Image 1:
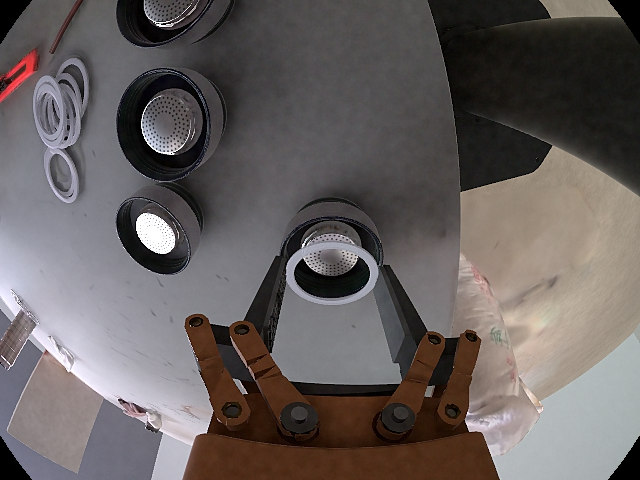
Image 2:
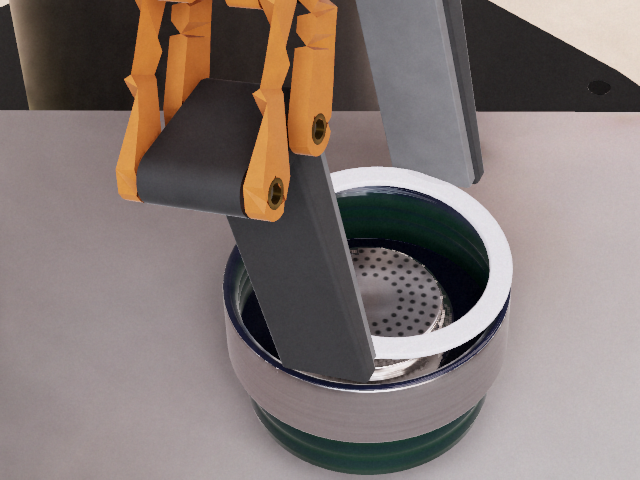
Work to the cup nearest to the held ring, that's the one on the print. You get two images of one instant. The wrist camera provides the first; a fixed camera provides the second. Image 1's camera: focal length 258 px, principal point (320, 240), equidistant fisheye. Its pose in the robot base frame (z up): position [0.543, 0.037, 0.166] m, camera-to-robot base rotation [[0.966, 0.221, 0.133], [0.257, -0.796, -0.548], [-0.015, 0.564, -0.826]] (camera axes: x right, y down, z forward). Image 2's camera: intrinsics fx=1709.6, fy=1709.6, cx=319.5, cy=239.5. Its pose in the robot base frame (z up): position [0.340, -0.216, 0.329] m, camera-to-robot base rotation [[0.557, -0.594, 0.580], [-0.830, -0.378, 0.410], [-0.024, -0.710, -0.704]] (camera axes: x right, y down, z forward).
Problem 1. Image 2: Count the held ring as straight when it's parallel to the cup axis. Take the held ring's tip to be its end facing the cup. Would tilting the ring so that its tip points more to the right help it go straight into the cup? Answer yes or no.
yes
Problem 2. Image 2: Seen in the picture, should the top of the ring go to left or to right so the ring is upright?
left
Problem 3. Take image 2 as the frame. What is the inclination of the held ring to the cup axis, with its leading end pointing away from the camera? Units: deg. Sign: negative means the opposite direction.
3
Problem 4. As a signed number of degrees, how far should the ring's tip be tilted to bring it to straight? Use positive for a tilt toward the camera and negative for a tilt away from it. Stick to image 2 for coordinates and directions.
+3°
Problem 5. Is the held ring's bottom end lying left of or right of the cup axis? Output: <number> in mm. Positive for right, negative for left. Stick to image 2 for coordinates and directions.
4.6
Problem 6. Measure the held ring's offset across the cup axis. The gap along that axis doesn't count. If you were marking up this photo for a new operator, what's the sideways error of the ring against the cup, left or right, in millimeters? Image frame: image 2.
Right, 4.6 mm
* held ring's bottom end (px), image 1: (332, 275)
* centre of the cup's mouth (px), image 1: (331, 262)
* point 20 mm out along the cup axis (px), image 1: (332, 284)
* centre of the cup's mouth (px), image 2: (366, 279)
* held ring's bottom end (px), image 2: (386, 261)
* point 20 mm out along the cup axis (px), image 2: (366, 218)
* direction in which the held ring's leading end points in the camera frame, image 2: [-0.06, 0.67, 0.74]
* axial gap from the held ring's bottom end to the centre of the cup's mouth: 7.3 mm
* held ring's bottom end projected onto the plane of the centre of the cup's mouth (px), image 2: (386, 282)
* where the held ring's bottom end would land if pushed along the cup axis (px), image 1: (331, 268)
